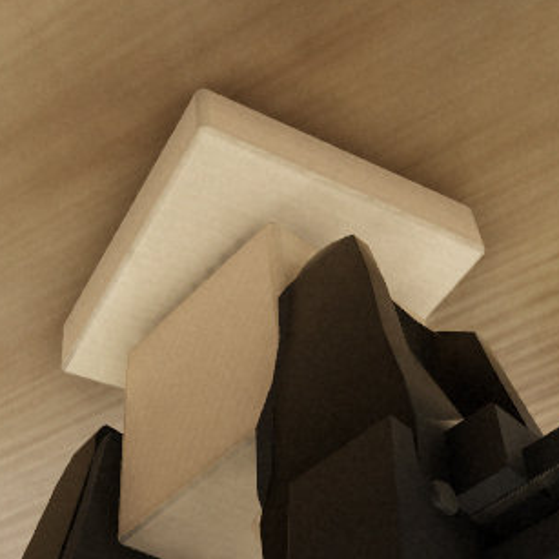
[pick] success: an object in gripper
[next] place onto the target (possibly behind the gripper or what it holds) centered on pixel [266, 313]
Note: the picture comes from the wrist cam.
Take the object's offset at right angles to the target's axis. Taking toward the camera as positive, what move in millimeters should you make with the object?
2 mm

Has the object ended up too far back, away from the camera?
Yes

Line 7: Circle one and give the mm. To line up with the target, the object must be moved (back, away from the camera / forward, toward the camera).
Forward, toward the camera, 2 mm

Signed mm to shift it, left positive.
1 mm

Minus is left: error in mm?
1 mm

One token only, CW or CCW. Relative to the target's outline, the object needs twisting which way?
CCW

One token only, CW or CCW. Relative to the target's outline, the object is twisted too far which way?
CW

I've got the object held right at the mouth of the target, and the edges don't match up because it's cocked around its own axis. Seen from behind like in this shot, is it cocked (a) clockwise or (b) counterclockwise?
a
